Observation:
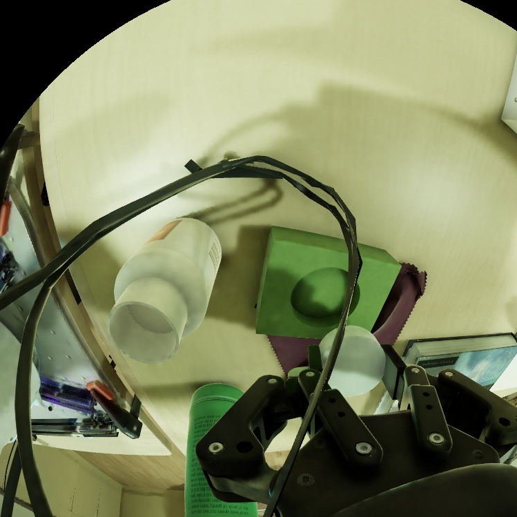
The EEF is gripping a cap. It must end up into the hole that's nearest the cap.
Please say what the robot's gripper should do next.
Tilt the cap's tail end 22° to the far side, pivoting on its leading end. Move the cap 33.6 mm to the near side. Then slide it straight in.
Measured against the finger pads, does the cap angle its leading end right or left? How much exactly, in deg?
0°
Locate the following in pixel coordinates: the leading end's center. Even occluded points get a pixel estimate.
(348, 355)
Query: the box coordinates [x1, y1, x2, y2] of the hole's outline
[290, 267, 359, 327]
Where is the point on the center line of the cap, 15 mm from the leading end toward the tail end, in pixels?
(352, 365)
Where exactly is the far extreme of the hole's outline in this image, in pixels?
(336, 324)
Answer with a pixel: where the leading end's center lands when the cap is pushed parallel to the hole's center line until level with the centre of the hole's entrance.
(339, 332)
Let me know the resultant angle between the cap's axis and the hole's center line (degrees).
22°
